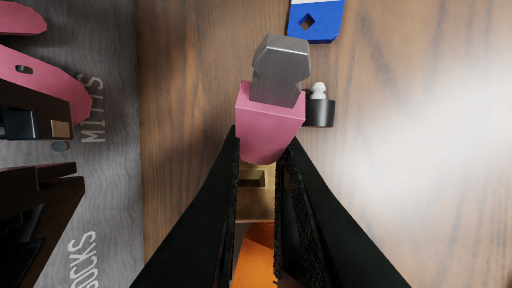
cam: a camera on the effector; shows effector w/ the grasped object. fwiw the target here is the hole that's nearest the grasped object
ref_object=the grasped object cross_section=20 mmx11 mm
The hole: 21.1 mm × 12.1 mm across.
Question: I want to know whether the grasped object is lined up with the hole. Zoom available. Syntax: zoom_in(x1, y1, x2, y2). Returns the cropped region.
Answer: zoom_in(140, 0, 390, 250)
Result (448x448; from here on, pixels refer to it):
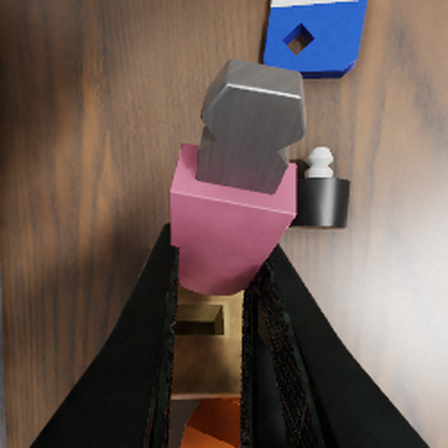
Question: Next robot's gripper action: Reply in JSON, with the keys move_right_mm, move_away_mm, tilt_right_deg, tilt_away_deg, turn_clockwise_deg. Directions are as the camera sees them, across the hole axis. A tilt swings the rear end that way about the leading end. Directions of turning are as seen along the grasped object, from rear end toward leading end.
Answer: {"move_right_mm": 0.3, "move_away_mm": -3.6, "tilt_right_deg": 0, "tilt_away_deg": 3, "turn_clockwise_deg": -10}
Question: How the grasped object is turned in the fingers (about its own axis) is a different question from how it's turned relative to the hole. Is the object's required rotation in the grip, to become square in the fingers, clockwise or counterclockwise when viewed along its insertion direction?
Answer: Counterclockwise
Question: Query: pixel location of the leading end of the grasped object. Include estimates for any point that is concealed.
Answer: [208, 277]
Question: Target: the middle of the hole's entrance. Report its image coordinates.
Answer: [196, 319]
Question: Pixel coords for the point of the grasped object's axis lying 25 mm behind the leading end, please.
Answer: [220, 233]
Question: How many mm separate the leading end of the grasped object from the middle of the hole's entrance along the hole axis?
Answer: 31.0 mm
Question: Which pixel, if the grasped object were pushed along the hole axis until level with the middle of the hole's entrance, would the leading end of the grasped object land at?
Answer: [198, 310]
